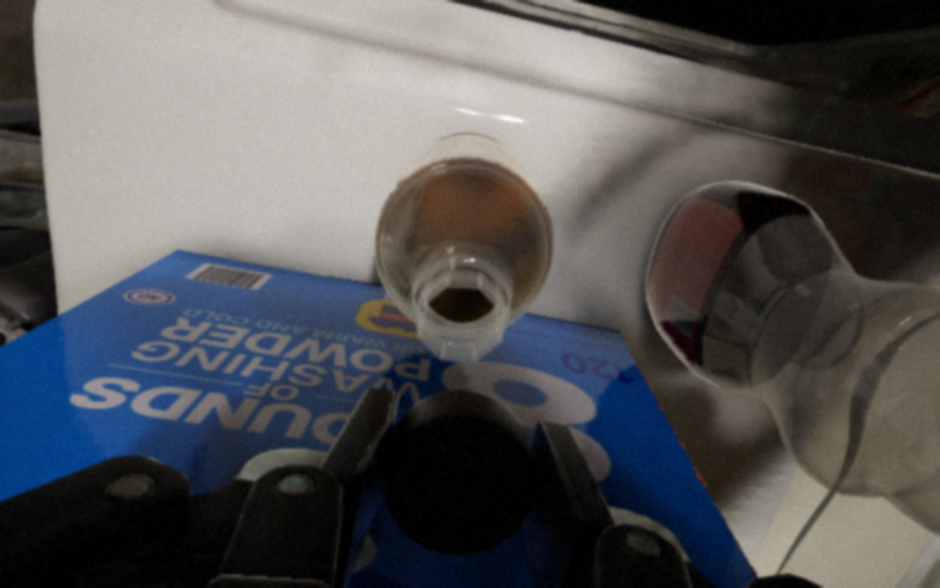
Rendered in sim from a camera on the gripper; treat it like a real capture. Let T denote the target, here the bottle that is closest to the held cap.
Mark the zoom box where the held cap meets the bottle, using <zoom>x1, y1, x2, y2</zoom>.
<zoom>280, 180, 610, 510</zoom>
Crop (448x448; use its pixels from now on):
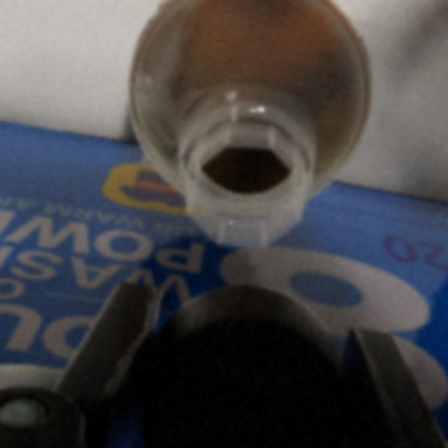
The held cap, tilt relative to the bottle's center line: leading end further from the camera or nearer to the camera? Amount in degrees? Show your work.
Leading end at (244, 375)
10 mm back along its center line: (244, 408)
If it were straight, that would be at (242, 421)
The difference has a component of 11.6 px nearer to the camera
At about 5.57 px/mm, that's 11.6 / 5.57 = 2.1 mm
Its back end leans asin(2.1 / 10) = 12° that way, so its leading end points further from the camera
Answer: 12° further
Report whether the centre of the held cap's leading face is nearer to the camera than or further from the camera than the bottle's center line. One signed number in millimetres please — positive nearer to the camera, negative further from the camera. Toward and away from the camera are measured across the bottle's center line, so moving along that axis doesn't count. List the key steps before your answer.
Leading end at (244, 375), bottle at (245, 196)
Gap along the axis ≈ 35.9 mm
Pushed straight on, it lands at (249, 259)
Its miss has a component of 63.6 px further from the camera
Scale that way ≈ 4.48 px/mm
Offset = 63.6 / 4.48 = 14.2 mm
Answer: -14.2
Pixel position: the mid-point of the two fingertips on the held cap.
(247, 359)
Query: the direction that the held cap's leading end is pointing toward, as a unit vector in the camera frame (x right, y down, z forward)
[-0.01, -0.17, 0.99]
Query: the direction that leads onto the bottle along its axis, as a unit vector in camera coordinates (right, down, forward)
[0.01, -0.37, 0.93]
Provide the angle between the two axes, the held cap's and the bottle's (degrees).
12
